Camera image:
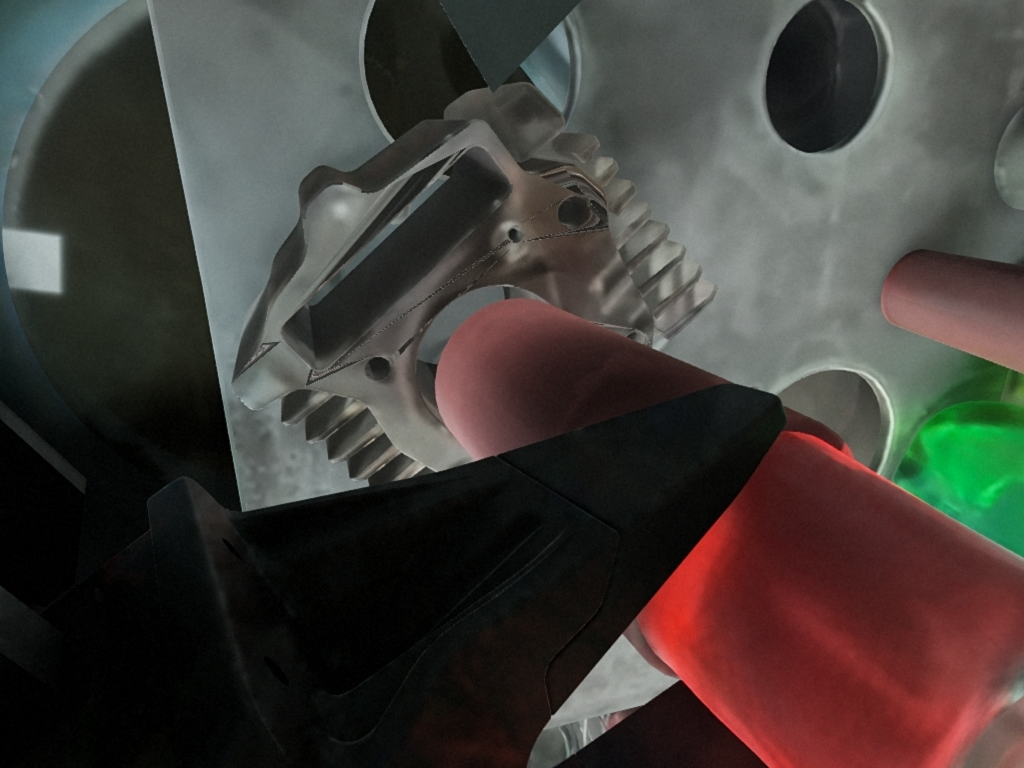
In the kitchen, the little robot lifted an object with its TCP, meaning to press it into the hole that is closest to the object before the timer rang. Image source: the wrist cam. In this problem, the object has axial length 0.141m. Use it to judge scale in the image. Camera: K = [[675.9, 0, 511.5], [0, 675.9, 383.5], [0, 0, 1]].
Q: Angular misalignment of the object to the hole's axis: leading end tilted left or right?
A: left

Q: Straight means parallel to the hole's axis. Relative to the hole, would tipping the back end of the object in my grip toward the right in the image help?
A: No

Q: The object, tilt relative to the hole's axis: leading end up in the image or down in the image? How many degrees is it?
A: 2.3 deg down

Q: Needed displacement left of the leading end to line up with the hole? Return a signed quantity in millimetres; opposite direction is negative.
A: 1.4

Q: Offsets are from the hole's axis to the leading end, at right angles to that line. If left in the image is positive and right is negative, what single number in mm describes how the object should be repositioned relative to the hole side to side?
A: +1.4 mm

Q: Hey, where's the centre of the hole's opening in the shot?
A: [497, 365]

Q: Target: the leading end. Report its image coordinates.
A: [514, 379]

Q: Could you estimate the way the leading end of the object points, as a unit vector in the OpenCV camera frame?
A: [-0.39, -0.30, 0.87]

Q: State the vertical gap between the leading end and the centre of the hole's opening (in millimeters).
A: 12.4

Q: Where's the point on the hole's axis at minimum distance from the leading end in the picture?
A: [509, 379]

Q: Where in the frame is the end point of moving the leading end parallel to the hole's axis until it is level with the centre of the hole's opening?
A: [501, 365]
